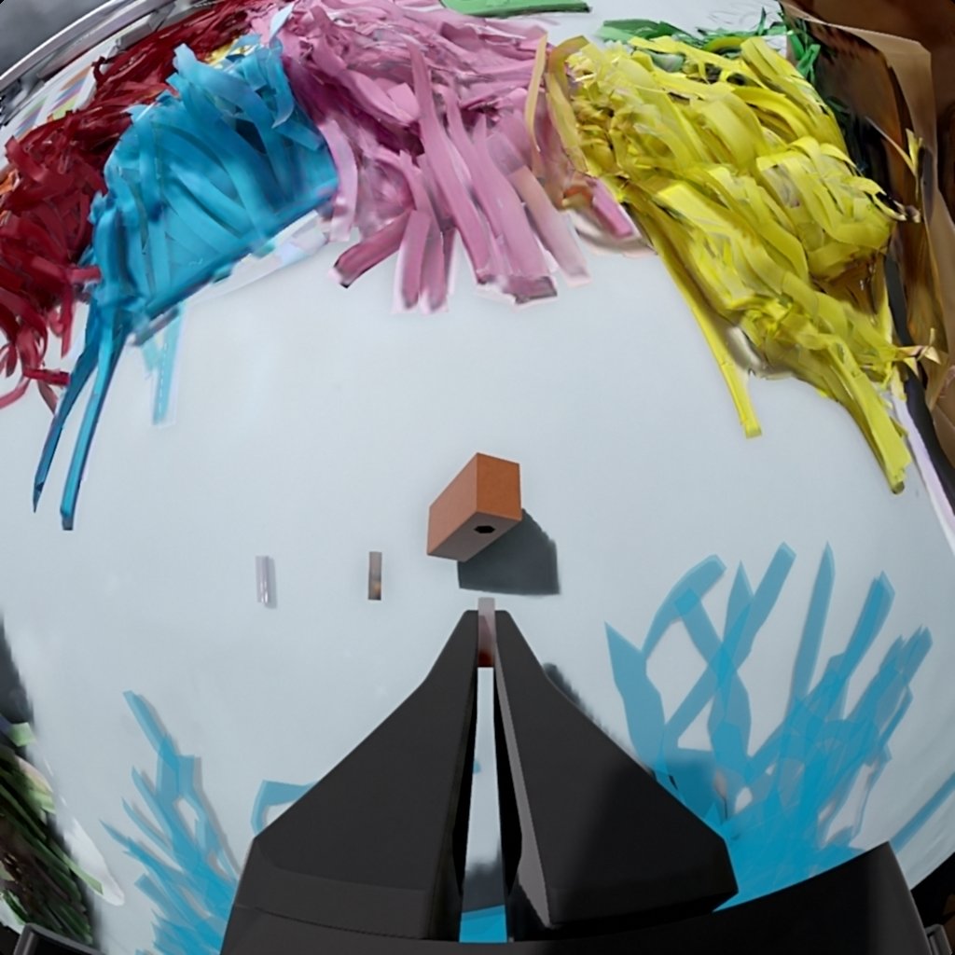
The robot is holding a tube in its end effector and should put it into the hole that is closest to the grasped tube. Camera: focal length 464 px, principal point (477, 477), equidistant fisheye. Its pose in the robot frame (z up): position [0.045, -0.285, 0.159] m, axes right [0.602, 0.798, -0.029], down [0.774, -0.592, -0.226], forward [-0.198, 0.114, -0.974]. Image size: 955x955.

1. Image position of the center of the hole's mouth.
(484, 529)
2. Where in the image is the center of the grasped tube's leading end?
(486, 598)
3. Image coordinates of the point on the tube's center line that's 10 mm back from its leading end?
(486, 639)
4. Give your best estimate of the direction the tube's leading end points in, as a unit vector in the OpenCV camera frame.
[0.01, -0.92, 0.40]
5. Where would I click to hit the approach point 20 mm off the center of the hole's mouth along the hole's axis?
(484, 607)
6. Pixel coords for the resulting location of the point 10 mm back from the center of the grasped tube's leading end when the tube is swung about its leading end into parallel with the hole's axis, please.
(486, 638)
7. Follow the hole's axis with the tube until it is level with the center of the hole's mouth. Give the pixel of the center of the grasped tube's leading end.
(486, 533)
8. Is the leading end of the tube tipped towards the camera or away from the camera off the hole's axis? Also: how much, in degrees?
6° towards
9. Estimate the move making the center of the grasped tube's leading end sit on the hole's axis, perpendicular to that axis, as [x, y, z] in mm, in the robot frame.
[-0.8, 0.0, 2.2]
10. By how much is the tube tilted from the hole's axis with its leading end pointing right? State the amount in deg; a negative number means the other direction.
0
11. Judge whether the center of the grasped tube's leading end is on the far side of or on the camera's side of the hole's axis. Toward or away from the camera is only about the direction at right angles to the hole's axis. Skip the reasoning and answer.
far side
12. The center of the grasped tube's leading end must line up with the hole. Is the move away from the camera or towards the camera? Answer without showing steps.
towards
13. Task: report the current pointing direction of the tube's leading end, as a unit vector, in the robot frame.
[-0.78, 0.60, -0.18]
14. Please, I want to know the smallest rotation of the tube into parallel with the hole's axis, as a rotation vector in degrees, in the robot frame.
[-4, -5, 0]
